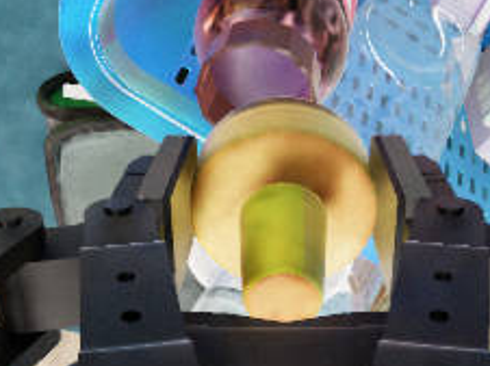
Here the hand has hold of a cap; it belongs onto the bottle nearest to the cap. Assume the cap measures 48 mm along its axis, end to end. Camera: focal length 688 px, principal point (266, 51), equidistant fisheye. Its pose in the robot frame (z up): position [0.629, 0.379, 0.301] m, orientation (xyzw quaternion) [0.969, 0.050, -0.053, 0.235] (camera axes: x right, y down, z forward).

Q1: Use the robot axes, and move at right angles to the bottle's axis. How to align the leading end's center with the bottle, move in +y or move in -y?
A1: -y
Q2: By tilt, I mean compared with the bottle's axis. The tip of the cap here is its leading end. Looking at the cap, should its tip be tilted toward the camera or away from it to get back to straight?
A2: toward
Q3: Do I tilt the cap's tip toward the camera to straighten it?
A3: Yes.
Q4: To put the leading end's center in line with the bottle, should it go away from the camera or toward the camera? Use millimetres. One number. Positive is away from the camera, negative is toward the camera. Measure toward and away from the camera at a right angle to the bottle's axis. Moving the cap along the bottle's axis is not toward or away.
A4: 3
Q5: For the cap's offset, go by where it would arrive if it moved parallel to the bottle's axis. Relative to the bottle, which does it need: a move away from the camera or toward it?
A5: away
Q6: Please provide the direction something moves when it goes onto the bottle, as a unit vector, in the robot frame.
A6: [0.00, 0.00, -1.00]
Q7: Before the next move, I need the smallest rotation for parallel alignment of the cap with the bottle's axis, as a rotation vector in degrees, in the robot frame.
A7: [8, -5, 0]
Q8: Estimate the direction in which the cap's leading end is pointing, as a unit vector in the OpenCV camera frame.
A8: [0.02, -0.34, 0.94]
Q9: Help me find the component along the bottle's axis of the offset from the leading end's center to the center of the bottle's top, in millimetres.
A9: 36 mm
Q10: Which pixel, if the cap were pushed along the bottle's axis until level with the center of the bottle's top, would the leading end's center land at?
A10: (296, 96)
